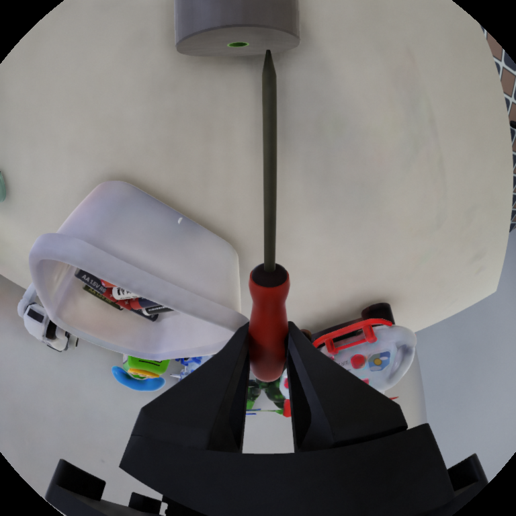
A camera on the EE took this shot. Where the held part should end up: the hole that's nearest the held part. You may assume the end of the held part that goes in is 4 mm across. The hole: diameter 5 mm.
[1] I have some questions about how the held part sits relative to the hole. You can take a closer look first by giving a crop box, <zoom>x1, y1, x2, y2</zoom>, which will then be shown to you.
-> <zoom>180, 0, 320, 140</zoom>
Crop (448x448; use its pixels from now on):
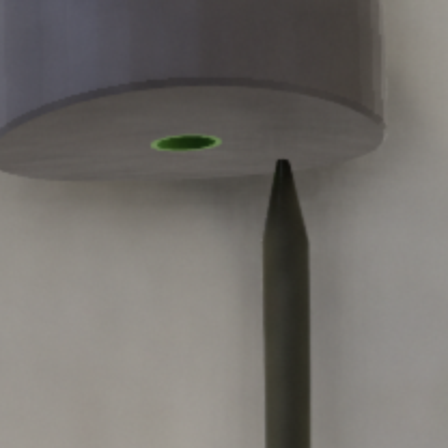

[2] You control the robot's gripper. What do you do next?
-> Tilt the held part's back end 5.7° further from the camera, pivoting on its leading end. Move the held part 8 mm to the left and 2 mm further from the camera. Then guide it straight in.
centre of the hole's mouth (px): (186, 143)
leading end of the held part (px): (282, 160)
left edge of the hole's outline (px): (156, 145)
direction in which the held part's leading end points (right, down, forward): [-0.02, -0.83, -0.56]
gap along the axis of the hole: 3 mm
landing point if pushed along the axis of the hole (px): (282, 133)
